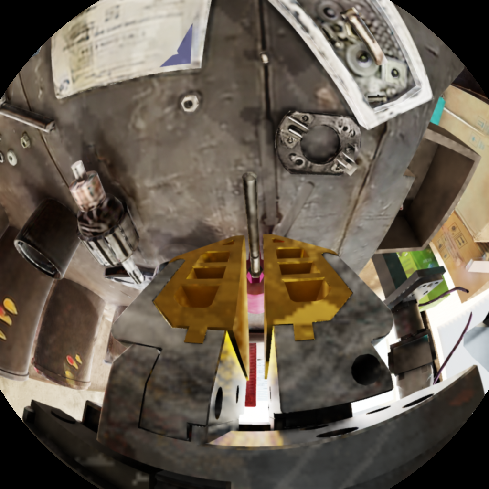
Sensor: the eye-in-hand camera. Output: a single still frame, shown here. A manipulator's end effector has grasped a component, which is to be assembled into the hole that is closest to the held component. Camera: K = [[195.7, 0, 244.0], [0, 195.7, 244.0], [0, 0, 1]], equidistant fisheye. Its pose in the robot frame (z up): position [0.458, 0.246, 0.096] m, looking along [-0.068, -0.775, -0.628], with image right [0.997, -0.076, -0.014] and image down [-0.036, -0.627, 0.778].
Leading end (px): (255, 273)
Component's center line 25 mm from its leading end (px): (254, 251)
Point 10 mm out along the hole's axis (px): (254, 267)
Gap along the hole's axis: 2.5 mm
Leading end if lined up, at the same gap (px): (255, 273)
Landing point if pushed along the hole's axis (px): (255, 275)
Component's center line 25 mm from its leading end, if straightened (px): (254, 247)

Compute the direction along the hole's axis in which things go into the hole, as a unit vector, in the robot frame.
[0.00, -1.00, 0.00]

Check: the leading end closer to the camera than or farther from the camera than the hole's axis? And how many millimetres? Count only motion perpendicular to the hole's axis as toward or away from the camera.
0.2 mm farther

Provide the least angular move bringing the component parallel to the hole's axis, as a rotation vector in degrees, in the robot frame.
[-5, 0, 0]

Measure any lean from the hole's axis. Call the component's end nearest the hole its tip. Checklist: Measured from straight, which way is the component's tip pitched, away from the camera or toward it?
The tip is pitched 5° away from the camera.

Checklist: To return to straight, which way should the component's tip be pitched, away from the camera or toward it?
The tip should be pitched 5° toward the camera.
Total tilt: 5°
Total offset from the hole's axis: 0.5 mm
